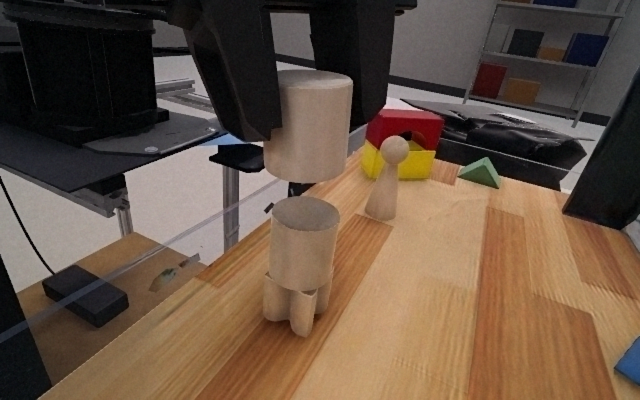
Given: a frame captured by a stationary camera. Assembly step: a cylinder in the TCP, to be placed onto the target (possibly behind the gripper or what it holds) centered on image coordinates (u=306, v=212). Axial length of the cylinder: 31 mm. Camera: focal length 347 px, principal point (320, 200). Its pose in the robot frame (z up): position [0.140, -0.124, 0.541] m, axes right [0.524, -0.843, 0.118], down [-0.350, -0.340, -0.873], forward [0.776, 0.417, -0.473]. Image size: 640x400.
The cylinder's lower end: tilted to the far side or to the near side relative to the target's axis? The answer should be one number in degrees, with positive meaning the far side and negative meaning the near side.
1

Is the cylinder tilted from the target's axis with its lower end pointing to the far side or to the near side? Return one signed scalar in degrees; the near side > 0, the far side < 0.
-1

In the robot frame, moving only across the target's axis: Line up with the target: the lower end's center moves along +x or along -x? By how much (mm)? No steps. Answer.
10 mm +x

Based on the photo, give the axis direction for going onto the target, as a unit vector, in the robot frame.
[0.00, 0.00, -1.00]

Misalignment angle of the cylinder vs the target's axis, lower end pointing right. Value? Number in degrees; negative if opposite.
4

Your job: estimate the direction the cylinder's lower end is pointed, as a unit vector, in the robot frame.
[0.06, -0.05, -1.00]

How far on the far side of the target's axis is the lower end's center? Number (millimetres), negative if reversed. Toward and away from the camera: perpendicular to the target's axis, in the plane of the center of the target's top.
-10

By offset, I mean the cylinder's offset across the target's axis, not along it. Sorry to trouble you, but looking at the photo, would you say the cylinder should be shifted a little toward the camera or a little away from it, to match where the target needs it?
away

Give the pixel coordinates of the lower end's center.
(305, 166)

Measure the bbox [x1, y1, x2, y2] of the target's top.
[271, 195, 340, 231]

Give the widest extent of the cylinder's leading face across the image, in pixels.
81

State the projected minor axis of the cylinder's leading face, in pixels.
34

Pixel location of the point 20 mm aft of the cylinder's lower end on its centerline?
(306, 110)

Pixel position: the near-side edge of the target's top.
(304, 231)

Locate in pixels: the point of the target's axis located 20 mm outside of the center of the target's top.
(311, 168)

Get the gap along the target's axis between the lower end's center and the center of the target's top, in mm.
25

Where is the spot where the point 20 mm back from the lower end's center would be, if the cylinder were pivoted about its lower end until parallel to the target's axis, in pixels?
(311, 110)

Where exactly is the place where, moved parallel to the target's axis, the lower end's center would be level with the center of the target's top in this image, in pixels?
(299, 224)

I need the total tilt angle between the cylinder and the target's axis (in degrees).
4
